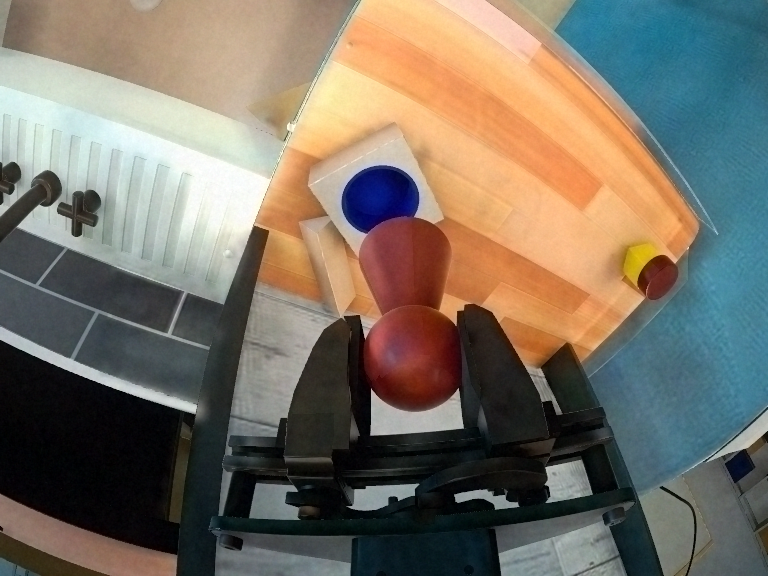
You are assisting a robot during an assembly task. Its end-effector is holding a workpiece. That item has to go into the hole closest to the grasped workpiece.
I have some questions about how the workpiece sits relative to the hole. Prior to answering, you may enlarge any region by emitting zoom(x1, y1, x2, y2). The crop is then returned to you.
zoom(200, 120, 580, 500)
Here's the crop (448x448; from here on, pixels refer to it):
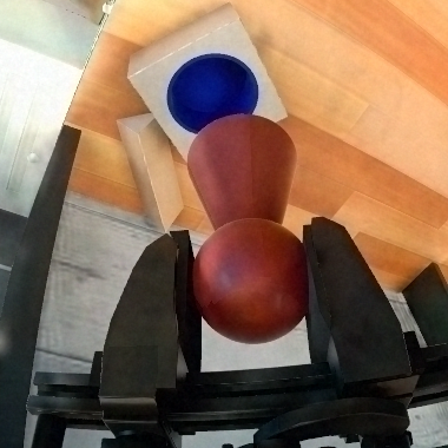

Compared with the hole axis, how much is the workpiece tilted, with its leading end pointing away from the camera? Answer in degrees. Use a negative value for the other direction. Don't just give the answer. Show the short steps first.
Leading end at (242, 161)
50 mm back along its center line: (250, 264)
If it were straight, that would be at (272, 266)
The difference has a component of 6.7 px closer to the camera
At about 2.42 px/mm, that's 6.7 / 2.42 = 2.8 mm
Its tail end leans asin(2.8 / 50) = 3° that way, so its leading end points farther from the camera
Answer: +3

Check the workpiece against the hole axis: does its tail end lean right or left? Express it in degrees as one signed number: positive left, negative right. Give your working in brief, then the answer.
Leading end at (242, 161)
50 mm back along its center line: (250, 264)
If it were straight, that would be at (272, 266)
The difference has a component of 21.5 px left
At about 3.74 px/mm, that's 21.5 / 3.74 = 5.7 mm
Its tail end leans asin(5.7 / 50) = 7° that way, so its leading end points right
Answer: +7

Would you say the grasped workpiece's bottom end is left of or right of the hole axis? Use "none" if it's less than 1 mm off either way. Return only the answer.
right

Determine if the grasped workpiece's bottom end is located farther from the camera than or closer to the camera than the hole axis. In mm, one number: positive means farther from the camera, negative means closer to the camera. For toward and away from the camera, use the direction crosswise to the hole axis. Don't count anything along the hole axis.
-6.5

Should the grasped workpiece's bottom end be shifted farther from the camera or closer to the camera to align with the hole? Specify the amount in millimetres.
6.5 mm farther
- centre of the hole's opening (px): (213, 96)
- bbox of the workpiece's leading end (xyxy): [187, 112, 296, 204]
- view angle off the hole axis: 27°
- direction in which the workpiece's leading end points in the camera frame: [0.00, -0.61, 0.79]
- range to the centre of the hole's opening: 21.7 cm
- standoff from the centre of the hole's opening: 68.5 mm
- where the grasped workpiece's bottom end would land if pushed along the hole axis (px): (218, 82)
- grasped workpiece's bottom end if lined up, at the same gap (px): (234, 178)
